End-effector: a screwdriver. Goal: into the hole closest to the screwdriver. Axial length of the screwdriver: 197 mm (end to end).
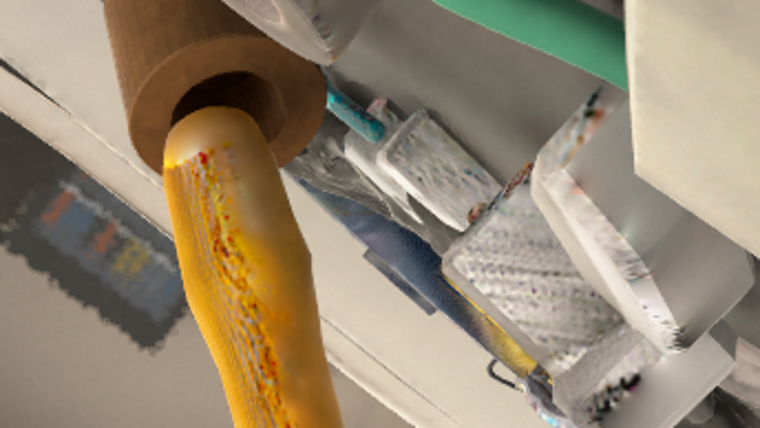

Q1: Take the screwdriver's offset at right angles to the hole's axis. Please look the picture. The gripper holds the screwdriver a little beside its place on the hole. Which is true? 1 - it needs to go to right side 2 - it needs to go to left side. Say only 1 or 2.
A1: 1

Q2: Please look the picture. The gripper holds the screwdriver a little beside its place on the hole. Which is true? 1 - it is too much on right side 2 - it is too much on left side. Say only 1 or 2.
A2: 2

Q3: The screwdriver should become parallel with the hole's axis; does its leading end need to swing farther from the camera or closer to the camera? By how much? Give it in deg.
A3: 2° farther

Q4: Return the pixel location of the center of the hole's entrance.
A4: (230, 119)

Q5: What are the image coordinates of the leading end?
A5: (209, 130)

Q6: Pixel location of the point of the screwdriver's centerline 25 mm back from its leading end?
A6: (237, 235)

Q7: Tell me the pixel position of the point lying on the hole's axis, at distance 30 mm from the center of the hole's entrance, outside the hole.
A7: (265, 242)

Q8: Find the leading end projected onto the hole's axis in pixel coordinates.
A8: (231, 125)

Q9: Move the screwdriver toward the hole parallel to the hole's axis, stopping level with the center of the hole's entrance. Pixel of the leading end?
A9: (207, 123)
